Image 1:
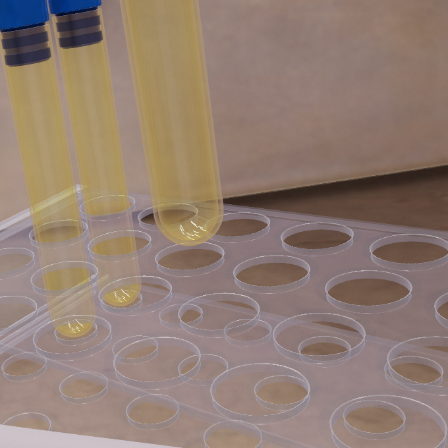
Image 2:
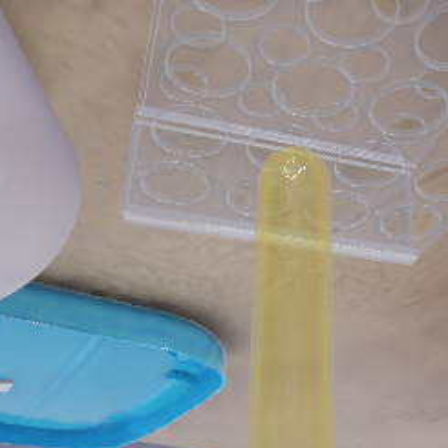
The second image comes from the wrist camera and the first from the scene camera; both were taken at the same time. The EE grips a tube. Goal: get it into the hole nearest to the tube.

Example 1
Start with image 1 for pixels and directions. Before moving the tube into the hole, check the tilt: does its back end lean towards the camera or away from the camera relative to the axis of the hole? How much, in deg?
0°

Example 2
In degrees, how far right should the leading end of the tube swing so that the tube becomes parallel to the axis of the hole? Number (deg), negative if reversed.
-1

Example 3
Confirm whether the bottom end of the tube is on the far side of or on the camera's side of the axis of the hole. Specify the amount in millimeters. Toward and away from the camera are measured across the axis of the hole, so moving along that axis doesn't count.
2 mm to the camera's side

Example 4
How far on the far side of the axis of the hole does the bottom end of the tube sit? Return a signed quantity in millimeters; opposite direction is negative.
-2
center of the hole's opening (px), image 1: (218,310)
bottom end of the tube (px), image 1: (192,243)
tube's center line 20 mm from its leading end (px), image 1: (176,128)
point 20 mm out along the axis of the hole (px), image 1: (206,204)
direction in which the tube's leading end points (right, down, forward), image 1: [0.19, 0.93, 0.32]
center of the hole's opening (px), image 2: (312,91)
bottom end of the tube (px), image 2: (295,153)
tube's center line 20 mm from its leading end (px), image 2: (293,263)
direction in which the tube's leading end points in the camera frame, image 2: [0.01, -0.91, 0.42]
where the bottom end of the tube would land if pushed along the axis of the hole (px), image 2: (295,83)
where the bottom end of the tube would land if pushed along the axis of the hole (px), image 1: (201,317)

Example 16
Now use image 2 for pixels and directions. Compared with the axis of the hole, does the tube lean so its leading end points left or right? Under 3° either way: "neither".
neither
